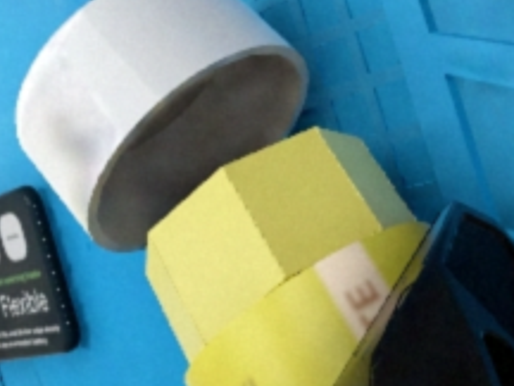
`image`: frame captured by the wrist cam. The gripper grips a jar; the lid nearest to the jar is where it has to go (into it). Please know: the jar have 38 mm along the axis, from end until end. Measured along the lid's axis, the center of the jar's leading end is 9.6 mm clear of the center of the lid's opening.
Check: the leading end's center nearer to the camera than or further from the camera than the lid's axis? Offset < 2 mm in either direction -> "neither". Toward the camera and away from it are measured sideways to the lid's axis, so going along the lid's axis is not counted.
neither
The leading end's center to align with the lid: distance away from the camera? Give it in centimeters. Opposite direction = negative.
-0.01
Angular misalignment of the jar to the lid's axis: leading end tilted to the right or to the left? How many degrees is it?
Right, 11°
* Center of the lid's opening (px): (206, 152)
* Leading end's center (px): (254, 204)
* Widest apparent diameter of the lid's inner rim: 256 px
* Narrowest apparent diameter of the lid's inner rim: 112 px
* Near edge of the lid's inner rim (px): (163, 105)
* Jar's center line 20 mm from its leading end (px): (339, 350)
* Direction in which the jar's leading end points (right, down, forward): [-0.51, -0.74, 0.44]
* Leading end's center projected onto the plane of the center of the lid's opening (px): (206, 152)
